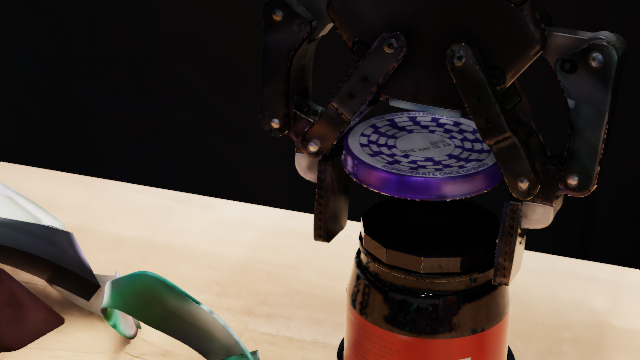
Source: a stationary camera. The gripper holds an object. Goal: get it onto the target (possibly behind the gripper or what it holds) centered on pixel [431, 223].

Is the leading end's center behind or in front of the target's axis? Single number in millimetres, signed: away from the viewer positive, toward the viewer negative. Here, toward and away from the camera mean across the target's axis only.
-3.7
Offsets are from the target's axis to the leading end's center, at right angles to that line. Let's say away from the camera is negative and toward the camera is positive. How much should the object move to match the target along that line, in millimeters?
-3.7 mm
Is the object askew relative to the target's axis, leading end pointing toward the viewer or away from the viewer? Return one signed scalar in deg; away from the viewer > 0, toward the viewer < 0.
1.2
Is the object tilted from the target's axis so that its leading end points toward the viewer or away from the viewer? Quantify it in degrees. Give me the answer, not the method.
Away, 1.2°
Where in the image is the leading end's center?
[423, 162]
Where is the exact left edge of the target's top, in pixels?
[361, 218]
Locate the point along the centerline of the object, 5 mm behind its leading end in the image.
[424, 151]
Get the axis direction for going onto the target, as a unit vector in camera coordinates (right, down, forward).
[-0.01, 0.90, 0.43]
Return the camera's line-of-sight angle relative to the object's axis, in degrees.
64.2°
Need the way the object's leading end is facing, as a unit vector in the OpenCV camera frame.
[-0.01, 0.89, 0.45]
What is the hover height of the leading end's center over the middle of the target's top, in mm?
29.4 mm
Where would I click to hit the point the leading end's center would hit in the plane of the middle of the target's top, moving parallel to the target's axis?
[420, 226]
